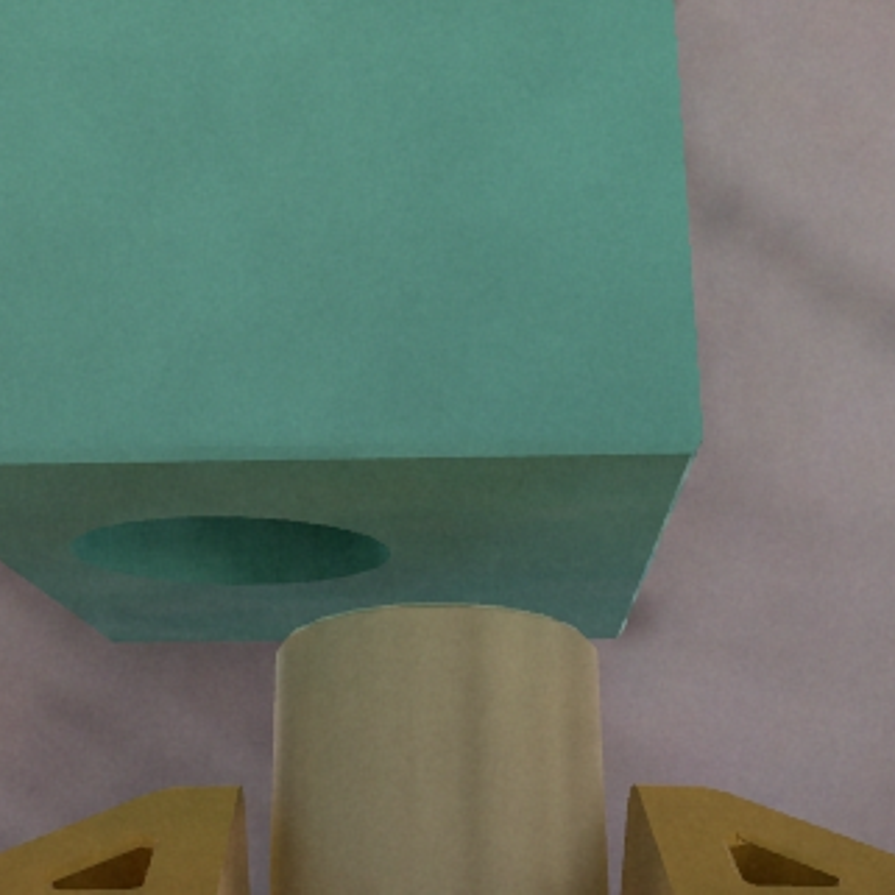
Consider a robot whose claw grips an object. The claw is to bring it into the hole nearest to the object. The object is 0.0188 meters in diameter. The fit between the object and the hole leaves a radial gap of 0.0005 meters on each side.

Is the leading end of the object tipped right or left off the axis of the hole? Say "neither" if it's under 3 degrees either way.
neither
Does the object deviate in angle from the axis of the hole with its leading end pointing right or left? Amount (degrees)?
0 degrees
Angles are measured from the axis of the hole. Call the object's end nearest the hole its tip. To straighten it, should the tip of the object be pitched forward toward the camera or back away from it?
The tip should be pitched forward toward the camera.
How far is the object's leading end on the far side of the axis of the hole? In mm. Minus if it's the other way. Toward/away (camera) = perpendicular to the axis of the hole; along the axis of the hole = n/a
-3.4
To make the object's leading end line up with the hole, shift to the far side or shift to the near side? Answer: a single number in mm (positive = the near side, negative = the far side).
-3.4
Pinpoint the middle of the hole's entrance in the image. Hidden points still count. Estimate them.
(231, 553)
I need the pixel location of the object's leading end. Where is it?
(436, 648)
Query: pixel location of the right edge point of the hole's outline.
(391, 555)
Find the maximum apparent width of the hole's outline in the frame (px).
322 px
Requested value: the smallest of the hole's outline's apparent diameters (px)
68 px
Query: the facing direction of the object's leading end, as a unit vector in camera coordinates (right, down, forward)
[0.01, -0.89, 0.45]
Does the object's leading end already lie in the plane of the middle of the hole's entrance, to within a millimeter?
no
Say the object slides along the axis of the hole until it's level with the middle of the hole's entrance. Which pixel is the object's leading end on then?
(435, 543)
